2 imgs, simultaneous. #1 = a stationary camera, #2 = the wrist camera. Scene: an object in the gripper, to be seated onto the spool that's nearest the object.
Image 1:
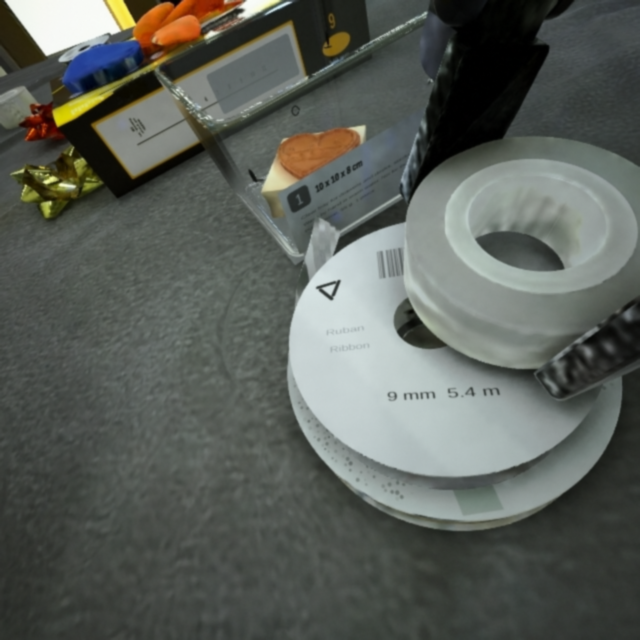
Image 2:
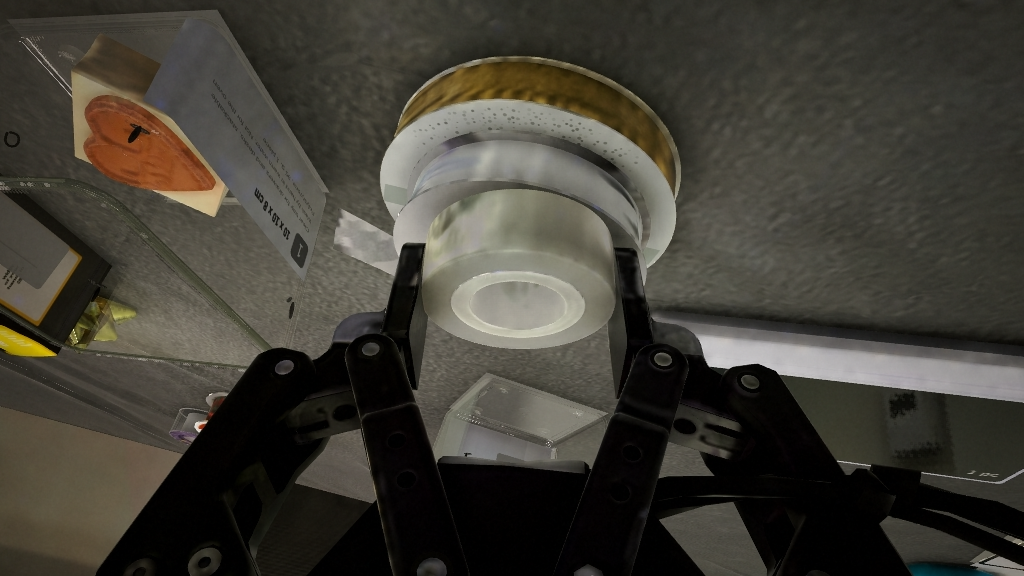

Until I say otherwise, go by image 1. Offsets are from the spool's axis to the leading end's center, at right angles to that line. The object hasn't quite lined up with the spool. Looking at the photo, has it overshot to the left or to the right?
It has overshot to the right.
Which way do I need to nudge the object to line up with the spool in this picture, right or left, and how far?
Left, 18 mm
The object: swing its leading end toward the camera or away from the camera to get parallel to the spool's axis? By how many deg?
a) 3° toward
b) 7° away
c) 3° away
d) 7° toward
d
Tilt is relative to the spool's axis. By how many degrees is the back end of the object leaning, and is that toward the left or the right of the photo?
6°, toward the right.
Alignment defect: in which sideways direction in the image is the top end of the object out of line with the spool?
Right
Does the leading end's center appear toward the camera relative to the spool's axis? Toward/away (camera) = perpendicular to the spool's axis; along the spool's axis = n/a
no
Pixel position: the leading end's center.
(505, 268)
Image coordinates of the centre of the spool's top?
(428, 318)
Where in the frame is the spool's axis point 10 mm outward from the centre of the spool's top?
(428, 296)
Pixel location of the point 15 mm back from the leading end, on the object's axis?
(524, 230)
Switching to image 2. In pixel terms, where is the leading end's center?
(515, 248)
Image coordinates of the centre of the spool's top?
(517, 265)
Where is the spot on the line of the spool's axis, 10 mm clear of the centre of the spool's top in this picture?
(511, 292)
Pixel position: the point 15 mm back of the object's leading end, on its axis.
(514, 292)
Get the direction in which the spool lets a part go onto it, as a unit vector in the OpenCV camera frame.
[0.19, -0.85, 0.50]
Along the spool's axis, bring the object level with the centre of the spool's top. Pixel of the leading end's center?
(520, 226)
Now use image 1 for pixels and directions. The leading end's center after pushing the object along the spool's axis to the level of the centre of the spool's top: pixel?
(501, 287)
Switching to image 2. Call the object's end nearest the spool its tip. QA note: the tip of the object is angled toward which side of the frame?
Left
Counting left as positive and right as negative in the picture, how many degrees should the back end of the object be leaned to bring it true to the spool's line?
9°
